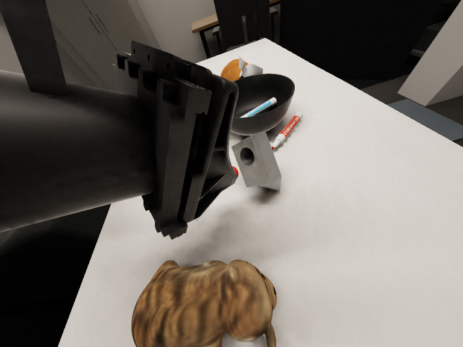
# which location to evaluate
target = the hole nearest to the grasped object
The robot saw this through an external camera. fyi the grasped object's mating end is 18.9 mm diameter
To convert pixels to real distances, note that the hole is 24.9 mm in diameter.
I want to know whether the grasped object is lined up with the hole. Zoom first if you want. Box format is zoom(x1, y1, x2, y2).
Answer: zoom(180, 120, 280, 220)
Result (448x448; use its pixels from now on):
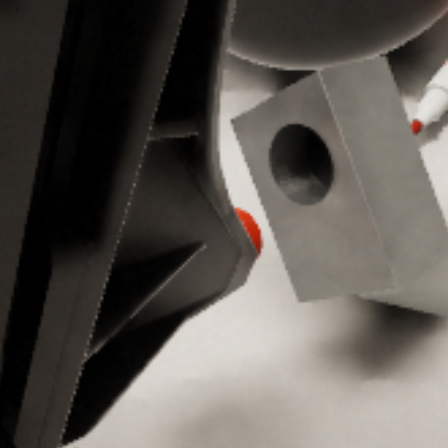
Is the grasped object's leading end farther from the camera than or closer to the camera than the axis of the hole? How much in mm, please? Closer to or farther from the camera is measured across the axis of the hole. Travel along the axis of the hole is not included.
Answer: 10 mm farther
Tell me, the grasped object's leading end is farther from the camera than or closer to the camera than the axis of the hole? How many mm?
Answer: 10 mm farther
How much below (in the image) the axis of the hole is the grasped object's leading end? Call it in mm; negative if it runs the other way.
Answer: 13
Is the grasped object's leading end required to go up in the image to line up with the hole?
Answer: yes
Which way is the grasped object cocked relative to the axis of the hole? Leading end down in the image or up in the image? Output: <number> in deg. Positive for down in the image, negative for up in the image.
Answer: -0.2
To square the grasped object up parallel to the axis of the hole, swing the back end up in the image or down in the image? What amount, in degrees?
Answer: 0.2 degrees up
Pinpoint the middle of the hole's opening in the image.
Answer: [300, 165]
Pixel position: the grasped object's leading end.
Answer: [242, 234]
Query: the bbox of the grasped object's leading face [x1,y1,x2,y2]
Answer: [222, 206, 263, 262]
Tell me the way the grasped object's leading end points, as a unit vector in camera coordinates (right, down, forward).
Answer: [0.73, -0.31, 0.61]
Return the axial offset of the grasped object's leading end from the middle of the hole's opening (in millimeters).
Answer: 22
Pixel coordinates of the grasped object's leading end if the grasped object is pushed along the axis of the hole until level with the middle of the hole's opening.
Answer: [292, 213]
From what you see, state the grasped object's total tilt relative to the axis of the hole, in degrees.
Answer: 0.4
